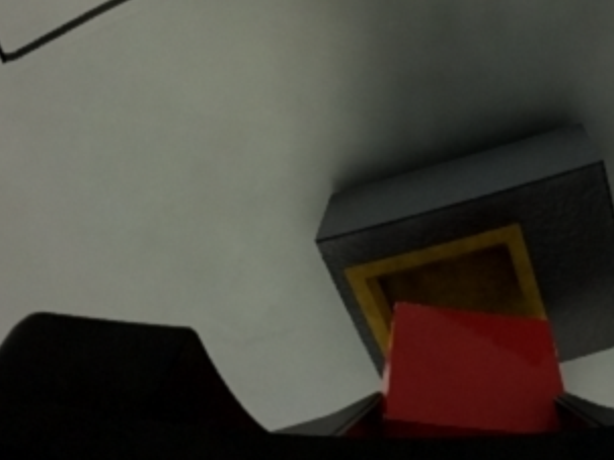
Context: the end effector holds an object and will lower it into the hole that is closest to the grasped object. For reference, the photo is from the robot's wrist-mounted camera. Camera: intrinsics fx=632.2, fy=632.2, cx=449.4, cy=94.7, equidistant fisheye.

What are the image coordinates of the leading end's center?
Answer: (459, 366)
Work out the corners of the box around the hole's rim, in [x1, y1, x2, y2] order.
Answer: [364, 241, 540, 381]
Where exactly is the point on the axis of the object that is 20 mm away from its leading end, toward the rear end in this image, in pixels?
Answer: (461, 420)
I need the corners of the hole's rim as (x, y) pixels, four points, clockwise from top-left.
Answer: (364, 278), (506, 241), (540, 350), (411, 381)
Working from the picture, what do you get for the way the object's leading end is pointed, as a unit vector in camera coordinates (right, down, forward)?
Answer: [-0.02, -0.33, 0.94]
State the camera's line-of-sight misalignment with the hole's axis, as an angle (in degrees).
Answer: 37°
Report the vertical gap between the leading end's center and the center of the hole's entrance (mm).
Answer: 20.0 mm
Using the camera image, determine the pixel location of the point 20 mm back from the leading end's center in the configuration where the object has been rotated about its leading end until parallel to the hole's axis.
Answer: (461, 418)
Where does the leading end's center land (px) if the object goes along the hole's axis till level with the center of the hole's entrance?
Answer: (457, 322)
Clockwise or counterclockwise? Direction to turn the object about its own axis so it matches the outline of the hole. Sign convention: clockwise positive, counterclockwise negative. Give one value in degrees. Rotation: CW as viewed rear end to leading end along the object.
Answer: -27
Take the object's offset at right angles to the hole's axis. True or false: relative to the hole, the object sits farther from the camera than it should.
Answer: True
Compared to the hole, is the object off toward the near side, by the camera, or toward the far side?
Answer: Toward the far side, 1.9 mm.
